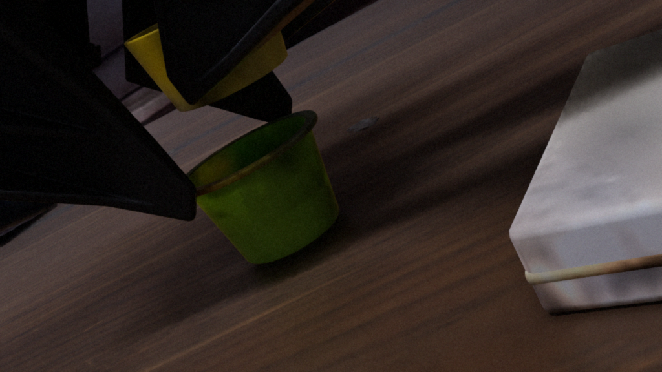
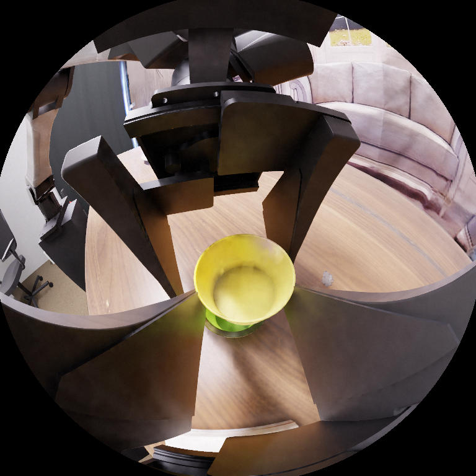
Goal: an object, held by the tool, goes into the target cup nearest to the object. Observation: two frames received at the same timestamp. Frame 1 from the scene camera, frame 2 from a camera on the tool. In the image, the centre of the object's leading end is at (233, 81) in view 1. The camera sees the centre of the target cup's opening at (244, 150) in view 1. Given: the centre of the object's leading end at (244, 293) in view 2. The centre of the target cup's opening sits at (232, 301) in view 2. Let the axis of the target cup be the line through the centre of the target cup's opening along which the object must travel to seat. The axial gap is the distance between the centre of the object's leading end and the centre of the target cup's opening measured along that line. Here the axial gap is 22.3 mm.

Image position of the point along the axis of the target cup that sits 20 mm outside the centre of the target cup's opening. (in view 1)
(215, 100)
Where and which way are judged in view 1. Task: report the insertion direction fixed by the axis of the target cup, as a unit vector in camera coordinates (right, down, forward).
[0.46, 0.84, 0.29]
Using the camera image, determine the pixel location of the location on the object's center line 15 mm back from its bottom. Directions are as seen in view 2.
(244, 283)
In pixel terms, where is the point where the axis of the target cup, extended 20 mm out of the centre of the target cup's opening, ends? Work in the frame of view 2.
(231, 290)
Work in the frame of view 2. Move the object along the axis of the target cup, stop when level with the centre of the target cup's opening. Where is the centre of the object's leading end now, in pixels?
(243, 305)
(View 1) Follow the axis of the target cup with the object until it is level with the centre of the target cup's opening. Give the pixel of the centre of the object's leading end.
(264, 137)
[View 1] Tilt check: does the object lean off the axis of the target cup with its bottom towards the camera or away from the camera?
away
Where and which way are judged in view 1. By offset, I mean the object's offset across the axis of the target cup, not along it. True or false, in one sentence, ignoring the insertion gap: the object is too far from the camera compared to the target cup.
True, it is too far from the camera.
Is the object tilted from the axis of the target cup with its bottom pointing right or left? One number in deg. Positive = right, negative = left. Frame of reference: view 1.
-1.5
